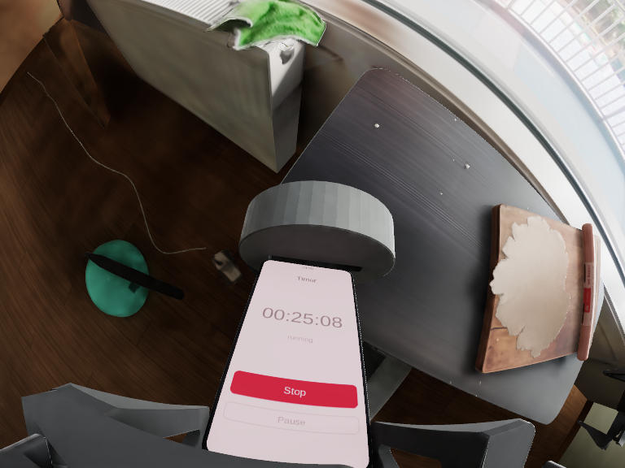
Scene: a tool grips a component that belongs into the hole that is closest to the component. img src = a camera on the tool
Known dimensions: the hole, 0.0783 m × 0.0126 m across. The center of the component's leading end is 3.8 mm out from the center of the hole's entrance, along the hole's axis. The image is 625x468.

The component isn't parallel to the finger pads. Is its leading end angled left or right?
Right
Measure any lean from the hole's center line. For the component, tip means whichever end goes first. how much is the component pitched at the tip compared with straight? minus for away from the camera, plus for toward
-35.3°
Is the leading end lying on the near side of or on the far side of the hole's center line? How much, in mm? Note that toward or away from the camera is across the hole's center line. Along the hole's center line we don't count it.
Hard to tell from this view: somewhere between 4.0 mm to the near side and 6.0 mm to the far side. I'd look again from closer, or from another side.
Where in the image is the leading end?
(307, 268)
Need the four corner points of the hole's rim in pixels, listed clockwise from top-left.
(268, 254), (363, 267), (359, 272), (269, 260)
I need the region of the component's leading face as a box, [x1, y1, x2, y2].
[267, 258, 348, 278]
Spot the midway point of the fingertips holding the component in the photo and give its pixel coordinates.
(289, 431)
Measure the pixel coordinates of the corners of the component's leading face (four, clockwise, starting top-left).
(267, 258), (348, 269), (345, 278), (267, 266)
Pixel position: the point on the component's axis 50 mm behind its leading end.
(303, 309)
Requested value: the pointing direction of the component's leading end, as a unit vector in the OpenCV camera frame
[0.04, -0.45, 0.89]
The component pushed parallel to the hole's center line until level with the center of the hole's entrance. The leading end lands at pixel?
(307, 264)
